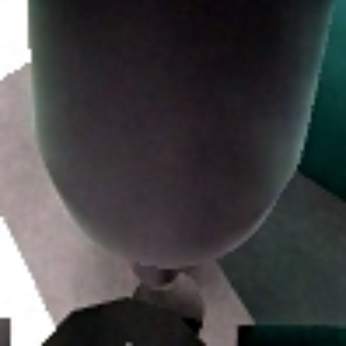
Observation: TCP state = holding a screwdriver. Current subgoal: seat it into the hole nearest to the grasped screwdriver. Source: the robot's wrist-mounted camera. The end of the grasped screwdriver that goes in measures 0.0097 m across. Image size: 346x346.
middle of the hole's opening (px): (167, 309)
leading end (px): (156, 256)
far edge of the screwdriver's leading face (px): (148, 230)
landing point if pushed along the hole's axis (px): (157, 260)
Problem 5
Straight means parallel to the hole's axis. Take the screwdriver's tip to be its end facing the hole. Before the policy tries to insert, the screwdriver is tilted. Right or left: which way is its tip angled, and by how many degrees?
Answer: Left, 11 degrees
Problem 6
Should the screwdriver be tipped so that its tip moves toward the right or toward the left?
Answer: Its tip should move toward the right.
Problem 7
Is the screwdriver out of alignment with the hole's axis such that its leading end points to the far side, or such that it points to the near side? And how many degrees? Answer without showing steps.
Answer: near side, 1°
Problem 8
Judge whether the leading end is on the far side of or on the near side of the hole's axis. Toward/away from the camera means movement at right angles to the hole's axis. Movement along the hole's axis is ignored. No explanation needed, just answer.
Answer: far side
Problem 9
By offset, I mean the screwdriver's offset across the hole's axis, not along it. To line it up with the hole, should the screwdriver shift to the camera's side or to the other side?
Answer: the camera's side
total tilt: 11°
